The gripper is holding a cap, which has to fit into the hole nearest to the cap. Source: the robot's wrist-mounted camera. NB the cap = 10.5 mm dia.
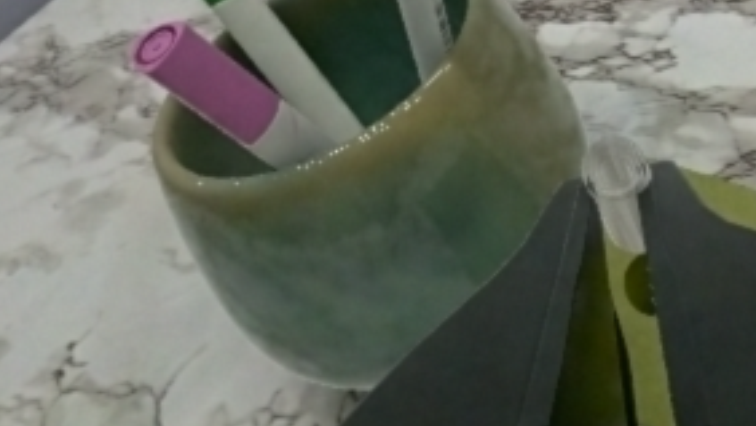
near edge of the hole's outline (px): [667, 315]
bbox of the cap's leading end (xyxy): [607, 191, 666, 253]
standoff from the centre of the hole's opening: 33.8 mm
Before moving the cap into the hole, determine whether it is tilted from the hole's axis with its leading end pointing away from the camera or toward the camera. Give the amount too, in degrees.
away, 13 degrees
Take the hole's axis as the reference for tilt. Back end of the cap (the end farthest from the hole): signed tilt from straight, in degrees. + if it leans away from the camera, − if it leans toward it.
-13°
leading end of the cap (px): [637, 222]
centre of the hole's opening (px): [656, 281]
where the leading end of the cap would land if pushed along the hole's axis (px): [658, 290]
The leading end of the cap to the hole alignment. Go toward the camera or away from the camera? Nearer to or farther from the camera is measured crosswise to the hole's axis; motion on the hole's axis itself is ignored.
away
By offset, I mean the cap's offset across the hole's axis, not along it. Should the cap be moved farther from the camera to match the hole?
Yes
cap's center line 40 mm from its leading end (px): [613, 168]
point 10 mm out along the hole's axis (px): [651, 263]
